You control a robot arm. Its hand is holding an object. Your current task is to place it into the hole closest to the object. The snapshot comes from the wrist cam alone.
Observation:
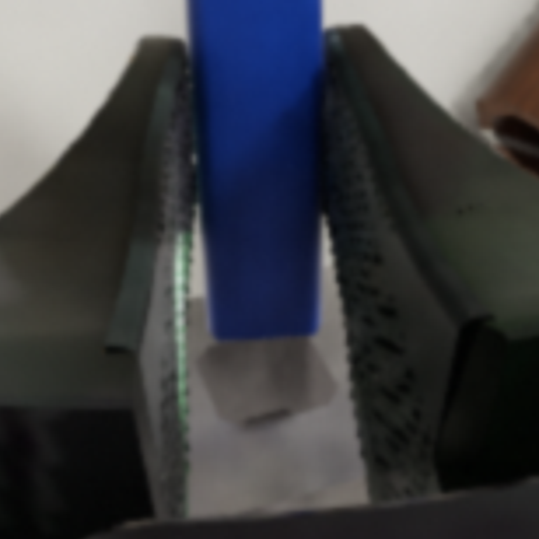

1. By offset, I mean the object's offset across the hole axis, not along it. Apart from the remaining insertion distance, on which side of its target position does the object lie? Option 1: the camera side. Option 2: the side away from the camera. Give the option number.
2
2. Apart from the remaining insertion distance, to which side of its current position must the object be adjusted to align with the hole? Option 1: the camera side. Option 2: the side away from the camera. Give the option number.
1
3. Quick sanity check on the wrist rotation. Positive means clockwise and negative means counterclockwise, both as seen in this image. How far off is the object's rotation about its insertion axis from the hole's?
16°
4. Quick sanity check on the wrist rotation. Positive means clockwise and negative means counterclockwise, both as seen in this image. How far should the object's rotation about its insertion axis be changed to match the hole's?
-16°
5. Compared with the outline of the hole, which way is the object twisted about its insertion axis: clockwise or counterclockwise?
It's twisted clockwise.
